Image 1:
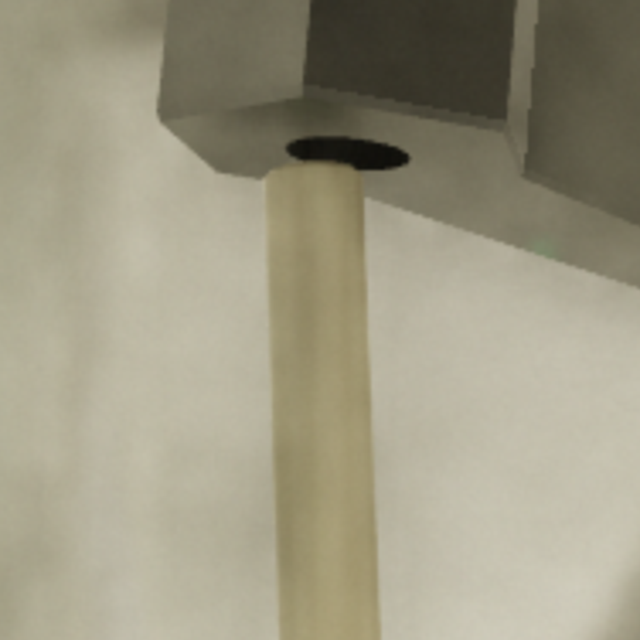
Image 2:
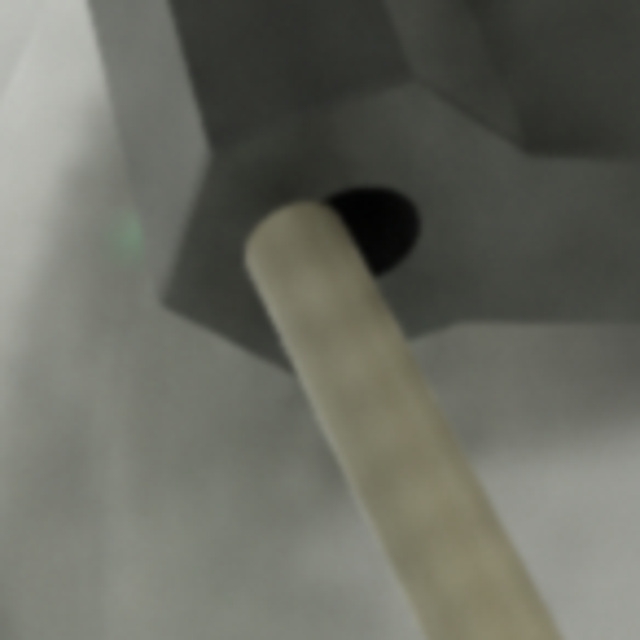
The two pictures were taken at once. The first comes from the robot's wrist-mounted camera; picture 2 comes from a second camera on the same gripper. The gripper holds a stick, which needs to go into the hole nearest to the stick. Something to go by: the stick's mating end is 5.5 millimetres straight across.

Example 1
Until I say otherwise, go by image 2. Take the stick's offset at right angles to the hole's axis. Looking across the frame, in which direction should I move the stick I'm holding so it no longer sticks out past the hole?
To the right.

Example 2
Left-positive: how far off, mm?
3.3 mm

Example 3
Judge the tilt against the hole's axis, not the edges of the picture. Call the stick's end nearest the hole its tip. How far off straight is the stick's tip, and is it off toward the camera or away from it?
2°, away from the camera

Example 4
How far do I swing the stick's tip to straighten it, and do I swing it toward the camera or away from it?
2°, toward the camera

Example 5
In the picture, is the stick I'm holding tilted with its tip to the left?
Yes

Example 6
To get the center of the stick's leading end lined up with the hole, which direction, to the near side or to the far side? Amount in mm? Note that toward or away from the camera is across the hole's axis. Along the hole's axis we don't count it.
4.1 mm to the far side

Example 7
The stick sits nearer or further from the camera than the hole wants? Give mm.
Nearer, 4.1 mm.

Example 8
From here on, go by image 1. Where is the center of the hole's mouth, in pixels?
[347, 154]

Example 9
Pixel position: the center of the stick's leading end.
[312, 170]

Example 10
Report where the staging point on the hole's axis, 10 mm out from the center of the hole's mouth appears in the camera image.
[332, 323]

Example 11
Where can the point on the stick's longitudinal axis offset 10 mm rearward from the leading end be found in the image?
[318, 350]

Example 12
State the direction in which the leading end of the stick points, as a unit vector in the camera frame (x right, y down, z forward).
[-0.04, -0.99, 0.11]

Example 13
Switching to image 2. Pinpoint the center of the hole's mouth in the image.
[355, 236]

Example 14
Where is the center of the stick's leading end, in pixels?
[291, 237]

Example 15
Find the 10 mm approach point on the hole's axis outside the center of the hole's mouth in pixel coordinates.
[401, 375]

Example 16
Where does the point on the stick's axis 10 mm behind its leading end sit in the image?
[356, 367]

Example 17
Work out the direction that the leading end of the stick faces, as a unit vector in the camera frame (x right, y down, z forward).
[-0.34, -0.46, 0.82]

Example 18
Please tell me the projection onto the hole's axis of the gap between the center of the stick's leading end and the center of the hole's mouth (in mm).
2.4

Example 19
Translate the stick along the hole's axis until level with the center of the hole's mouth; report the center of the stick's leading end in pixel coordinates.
[282, 206]

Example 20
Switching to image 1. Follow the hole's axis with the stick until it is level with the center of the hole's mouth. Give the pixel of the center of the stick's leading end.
[316, 128]

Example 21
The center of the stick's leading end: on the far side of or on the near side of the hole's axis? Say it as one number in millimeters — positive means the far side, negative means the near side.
-4.9

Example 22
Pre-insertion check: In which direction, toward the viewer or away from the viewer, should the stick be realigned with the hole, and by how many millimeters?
Away from the viewer, 4.9 mm
